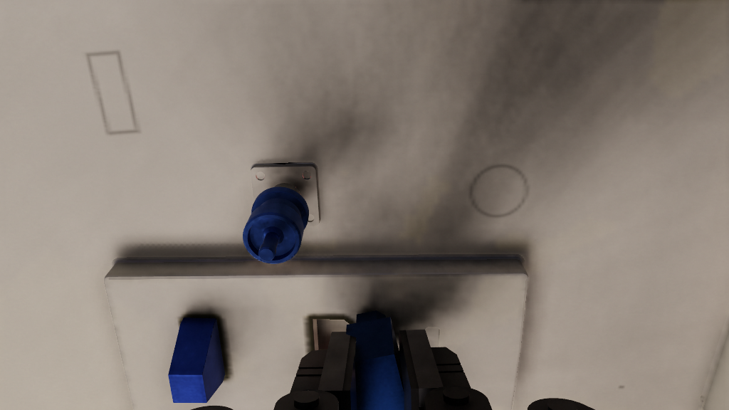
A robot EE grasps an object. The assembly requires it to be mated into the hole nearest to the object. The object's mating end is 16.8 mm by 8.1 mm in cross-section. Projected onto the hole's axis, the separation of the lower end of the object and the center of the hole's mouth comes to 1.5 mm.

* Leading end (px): [376, 336]
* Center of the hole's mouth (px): [333, 347]
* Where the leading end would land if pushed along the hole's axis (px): [376, 333]
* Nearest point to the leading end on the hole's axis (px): [333, 351]
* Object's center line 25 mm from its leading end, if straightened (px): [377, 401]
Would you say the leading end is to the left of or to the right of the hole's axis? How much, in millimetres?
Right, 12.2 mm
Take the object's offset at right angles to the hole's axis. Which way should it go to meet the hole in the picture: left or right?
Left
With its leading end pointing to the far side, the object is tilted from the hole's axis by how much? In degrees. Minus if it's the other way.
5
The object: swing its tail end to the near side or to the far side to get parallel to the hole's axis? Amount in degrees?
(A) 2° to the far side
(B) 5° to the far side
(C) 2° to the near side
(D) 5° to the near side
B
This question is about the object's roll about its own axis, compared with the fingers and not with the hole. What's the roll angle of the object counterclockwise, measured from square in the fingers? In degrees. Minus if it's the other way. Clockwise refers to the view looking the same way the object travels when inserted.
11
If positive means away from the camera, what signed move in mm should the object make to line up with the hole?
+5.5 mm
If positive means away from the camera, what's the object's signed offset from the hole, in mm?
-5.5 mm
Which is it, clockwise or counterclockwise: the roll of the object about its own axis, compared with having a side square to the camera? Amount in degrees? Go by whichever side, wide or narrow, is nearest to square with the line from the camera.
Counterclockwise, 10°
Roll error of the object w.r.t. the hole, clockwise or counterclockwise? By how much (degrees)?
Counterclockwise, 12°
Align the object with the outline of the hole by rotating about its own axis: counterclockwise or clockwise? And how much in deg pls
Clockwise, 12°
